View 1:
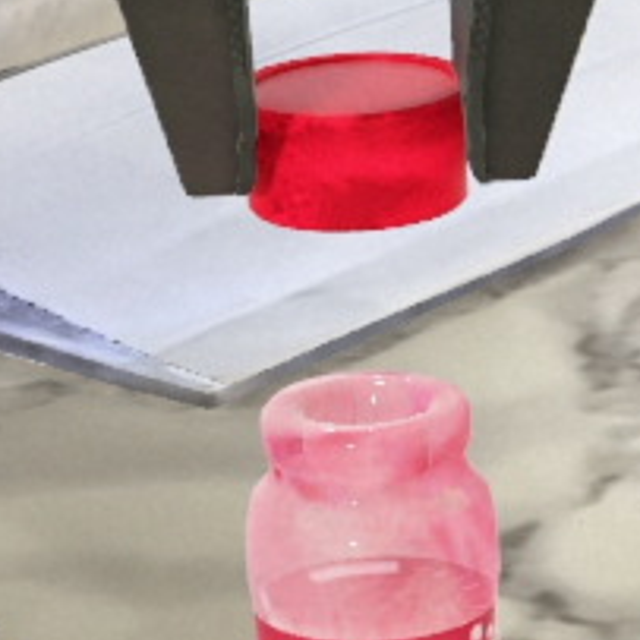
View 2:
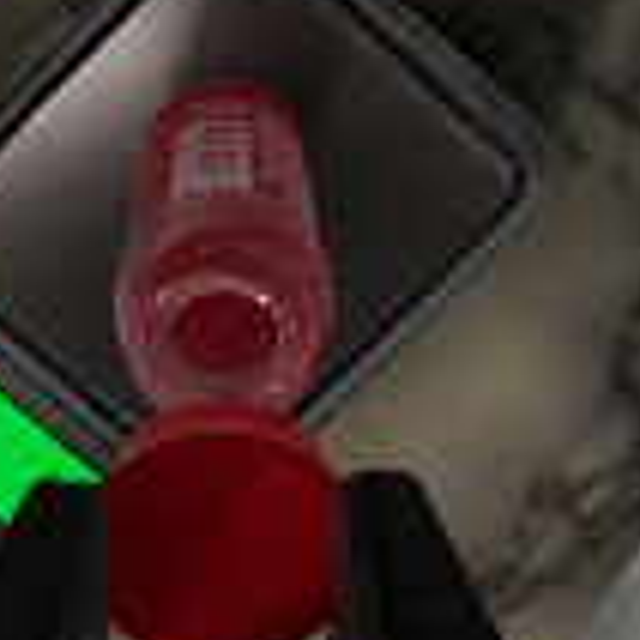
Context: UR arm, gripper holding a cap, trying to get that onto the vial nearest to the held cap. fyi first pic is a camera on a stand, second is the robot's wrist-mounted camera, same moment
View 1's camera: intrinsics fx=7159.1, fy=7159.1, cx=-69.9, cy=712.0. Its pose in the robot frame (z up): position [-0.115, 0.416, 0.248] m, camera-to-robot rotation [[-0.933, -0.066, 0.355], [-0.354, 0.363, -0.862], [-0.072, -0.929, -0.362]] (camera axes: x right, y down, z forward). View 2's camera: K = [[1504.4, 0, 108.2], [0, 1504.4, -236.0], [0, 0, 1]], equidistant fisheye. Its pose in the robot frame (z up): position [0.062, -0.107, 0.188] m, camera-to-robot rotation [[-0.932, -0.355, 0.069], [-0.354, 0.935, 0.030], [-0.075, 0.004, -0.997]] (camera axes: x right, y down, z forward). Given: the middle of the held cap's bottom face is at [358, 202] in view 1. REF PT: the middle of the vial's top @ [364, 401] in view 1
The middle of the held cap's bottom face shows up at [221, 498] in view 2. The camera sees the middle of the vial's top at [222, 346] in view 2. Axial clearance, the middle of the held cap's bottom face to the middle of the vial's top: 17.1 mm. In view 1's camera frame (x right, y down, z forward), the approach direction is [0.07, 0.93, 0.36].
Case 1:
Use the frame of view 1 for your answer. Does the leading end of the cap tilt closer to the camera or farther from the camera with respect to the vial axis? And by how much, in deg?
closer, 1°

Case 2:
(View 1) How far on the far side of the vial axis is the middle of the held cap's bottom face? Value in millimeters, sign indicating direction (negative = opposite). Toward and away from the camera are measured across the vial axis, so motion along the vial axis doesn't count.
-5
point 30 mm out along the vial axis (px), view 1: [344, 12]
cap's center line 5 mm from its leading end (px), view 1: [354, 135]
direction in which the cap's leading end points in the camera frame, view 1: [0.07, 0.94, 0.34]
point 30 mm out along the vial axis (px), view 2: [220, 524]
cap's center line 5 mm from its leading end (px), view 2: [220, 530]
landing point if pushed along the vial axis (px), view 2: [222, 401]
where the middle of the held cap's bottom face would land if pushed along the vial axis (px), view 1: [369, 423]

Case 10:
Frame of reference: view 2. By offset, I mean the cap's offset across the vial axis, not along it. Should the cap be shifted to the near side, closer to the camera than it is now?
Yes

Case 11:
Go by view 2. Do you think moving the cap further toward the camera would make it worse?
No
